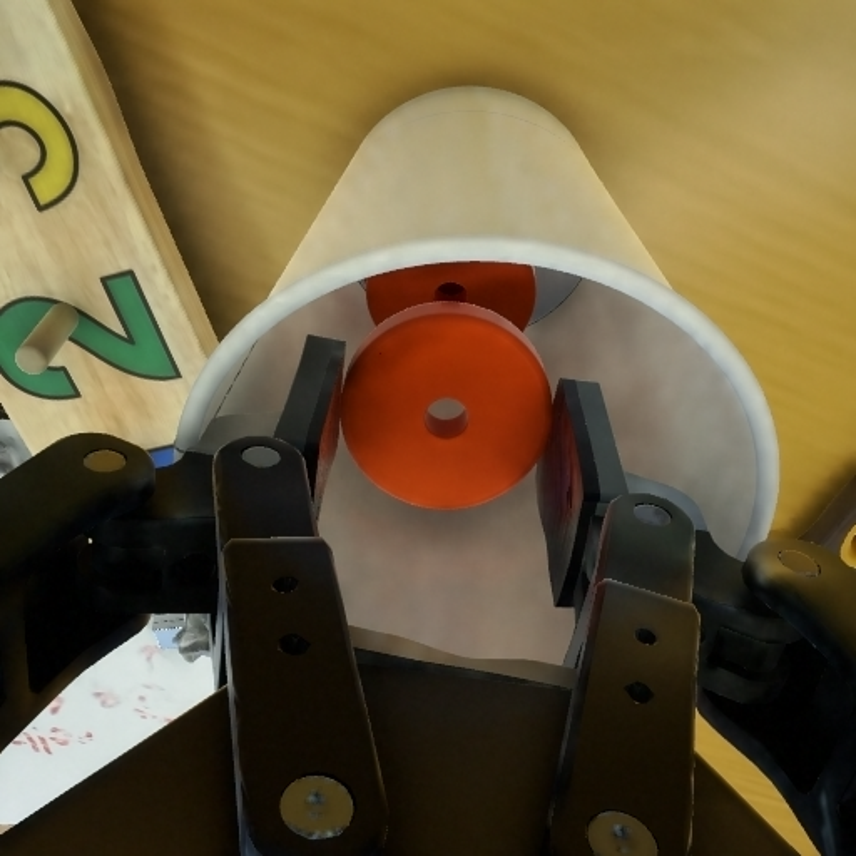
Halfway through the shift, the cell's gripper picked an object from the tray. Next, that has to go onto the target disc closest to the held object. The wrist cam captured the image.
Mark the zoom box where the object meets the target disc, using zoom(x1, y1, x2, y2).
zoom(270, 120, 690, 540)
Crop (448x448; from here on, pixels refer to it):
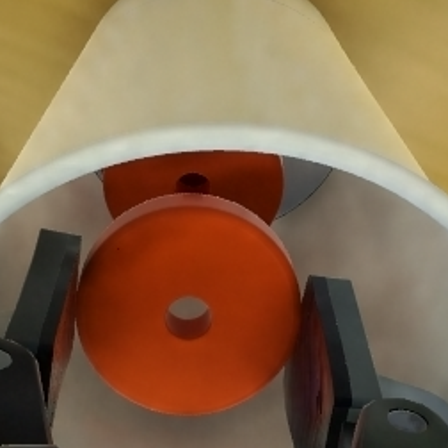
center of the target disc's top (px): (193, 191)
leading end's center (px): (187, 295)
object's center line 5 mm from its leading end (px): (188, 307)
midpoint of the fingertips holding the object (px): (188, 305)
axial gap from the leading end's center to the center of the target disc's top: 40 mm
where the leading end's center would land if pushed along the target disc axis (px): (189, 182)

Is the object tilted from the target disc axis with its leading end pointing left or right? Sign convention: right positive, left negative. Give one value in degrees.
-1

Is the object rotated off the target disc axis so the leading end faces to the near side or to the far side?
far side

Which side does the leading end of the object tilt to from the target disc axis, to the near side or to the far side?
far side

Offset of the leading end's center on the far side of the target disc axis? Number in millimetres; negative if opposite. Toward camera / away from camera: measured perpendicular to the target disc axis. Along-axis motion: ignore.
-2

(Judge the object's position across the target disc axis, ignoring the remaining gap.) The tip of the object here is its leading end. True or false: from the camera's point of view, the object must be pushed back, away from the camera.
True
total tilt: 12 degrees
